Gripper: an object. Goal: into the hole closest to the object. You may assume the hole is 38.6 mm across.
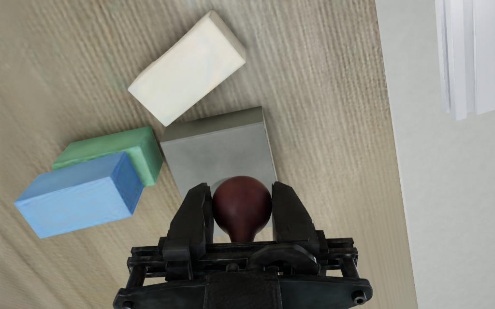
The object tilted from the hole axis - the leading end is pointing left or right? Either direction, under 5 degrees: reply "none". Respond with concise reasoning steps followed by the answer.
Leading end at (241, 194)
30 mm back along its center line: (242, 235)
If it were straight, that would be at (242, 230)
The difference has a component of 0.2 px right
At about 2.03 px/mm, that's 0.2 / 2.03 = 0.1 mm
Its back end leans asin(0.1 / 30) = 0° that way
=> none
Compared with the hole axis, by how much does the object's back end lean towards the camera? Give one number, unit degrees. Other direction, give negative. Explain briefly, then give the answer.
If it were straight, the object would be seen about 36° from end-on
It's seen about 43° from end-on
Its back end leans 43 - 36 = 7° away from the camera, so its leading end points towards the camera
=> -7
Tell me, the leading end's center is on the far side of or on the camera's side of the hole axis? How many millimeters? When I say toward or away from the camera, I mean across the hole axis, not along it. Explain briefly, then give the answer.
Leading end at (241, 194), hole at (234, 201)
Gap along the axis ≈ 27.6 mm
Pushed straight in, it lands at (241, 168)
Its miss has a component of 32.7 px towards the camera
Scale that way ≈ 1.27 px/mm
Offset = 32.7 / 1.27 = 25.7 mm
=> camera's side, 25.7 mm
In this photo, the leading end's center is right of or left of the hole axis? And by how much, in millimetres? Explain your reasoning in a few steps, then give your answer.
Leading end at (241, 194), hole at (234, 201)
Gap along the axis ≈ 27.6 mm
Pushed straight in, it lands at (241, 168)
Its miss has a component of 6.5 px right
Scale that way ≈ 1.54 px/mm
Offset = 6.5 / 1.54 = 4.2 mm
=> right, 4.2 mm
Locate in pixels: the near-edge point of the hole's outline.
(235, 176)
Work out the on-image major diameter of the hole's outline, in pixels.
58 px
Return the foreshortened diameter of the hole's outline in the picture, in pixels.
46 px
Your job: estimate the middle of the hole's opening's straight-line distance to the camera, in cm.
24.1 cm
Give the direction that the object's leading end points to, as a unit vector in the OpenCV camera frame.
[-0.02, -0.59, 0.81]
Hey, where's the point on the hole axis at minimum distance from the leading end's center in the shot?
(234, 229)
